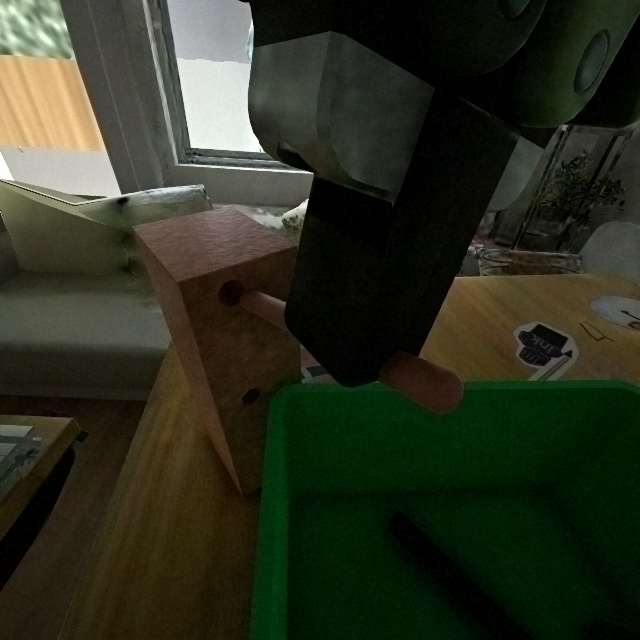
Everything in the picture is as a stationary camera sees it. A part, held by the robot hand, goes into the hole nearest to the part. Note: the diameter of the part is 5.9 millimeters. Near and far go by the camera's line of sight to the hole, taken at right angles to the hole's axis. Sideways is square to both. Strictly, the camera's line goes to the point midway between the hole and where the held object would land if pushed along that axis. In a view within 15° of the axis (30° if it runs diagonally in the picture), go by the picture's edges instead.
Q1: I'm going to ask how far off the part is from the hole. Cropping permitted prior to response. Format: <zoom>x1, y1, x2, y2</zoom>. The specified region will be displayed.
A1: <zoom>180, 260, 310, 390</zoom>
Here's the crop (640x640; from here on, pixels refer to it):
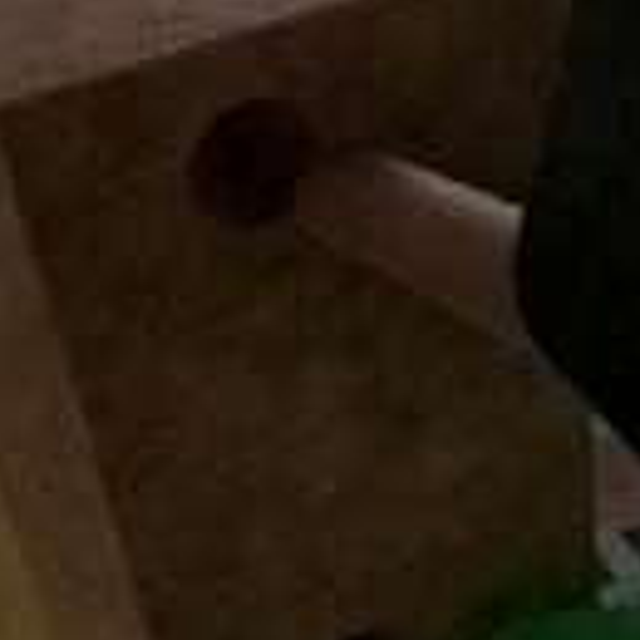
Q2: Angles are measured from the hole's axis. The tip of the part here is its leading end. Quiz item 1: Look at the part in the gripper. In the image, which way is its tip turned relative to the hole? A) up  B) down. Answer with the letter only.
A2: B
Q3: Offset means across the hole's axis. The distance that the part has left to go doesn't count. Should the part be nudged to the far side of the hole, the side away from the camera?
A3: No
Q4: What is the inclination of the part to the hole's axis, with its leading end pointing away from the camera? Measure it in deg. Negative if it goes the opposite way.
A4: 15
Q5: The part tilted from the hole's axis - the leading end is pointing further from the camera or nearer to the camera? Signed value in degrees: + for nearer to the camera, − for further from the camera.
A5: -15
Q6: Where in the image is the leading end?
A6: (334, 186)
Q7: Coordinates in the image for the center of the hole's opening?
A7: (258, 163)
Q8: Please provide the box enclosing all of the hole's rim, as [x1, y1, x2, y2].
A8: [187, 96, 325, 227]
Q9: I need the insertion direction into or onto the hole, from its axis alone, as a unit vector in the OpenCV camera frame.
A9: [-0.62, -0.49, 0.62]
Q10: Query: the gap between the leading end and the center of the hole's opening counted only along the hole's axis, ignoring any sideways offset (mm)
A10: 1.3 mm
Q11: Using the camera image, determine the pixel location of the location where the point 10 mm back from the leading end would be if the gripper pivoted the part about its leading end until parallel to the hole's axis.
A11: (421, 267)
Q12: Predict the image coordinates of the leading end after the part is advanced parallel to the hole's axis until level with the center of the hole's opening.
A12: (323, 176)
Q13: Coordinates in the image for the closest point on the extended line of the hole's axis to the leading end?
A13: (268, 173)
